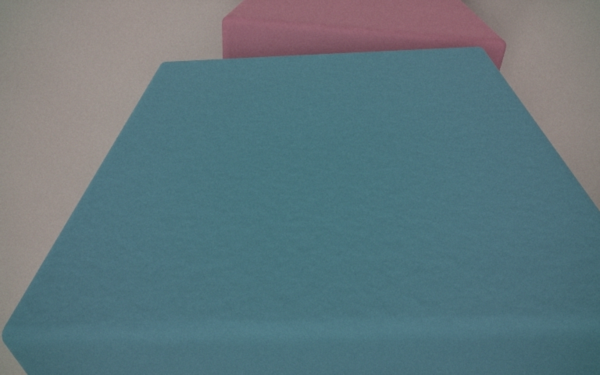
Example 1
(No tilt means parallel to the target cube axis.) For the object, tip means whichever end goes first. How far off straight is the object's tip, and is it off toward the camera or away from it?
7°, toward the camera
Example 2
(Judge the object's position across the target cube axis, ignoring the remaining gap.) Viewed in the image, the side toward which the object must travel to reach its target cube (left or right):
Right
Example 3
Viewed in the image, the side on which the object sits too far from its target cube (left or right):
Left
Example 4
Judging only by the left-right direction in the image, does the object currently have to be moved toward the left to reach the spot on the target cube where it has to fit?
No
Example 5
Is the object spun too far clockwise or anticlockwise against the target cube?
anticlockwise
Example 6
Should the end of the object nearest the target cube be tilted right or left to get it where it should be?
right
